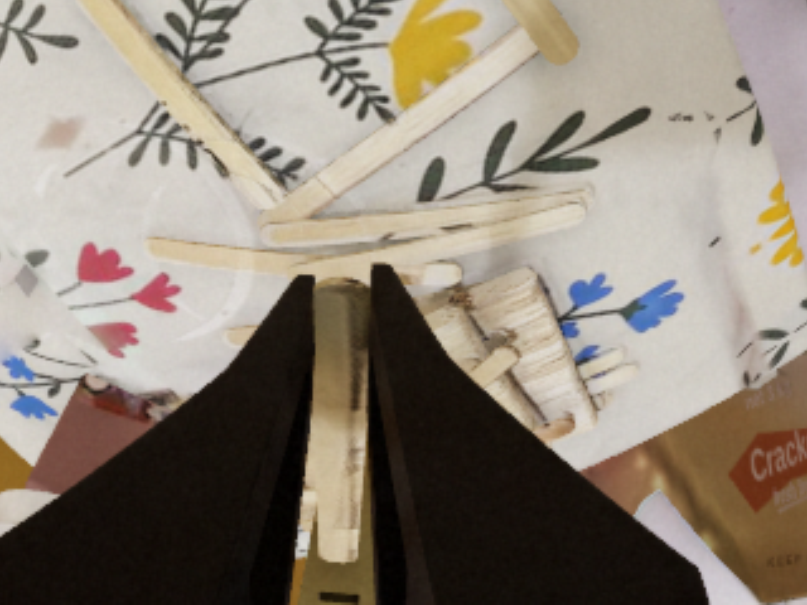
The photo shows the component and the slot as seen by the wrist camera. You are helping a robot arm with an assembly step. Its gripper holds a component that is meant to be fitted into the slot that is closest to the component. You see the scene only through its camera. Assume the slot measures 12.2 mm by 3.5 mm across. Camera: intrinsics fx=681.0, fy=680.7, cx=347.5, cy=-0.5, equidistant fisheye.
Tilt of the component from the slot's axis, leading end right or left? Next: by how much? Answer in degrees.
Left, 0.8 degrees
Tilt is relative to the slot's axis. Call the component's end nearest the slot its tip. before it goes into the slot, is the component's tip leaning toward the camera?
no
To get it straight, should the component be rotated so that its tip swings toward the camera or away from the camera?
Toward the camera
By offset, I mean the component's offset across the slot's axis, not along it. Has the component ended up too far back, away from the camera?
Yes
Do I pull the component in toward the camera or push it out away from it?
Pull it in toward the camera, 2.9 mm.
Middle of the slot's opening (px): (338, 597)
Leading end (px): (338, 559)
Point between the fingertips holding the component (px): (342, 295)
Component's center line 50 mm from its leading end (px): (339, 487)
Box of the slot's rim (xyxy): [317, 591, 359, 604]
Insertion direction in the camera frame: [0.00, 0.97, 0.23]
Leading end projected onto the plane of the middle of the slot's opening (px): (339, 590)
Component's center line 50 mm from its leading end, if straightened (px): (335, 461)
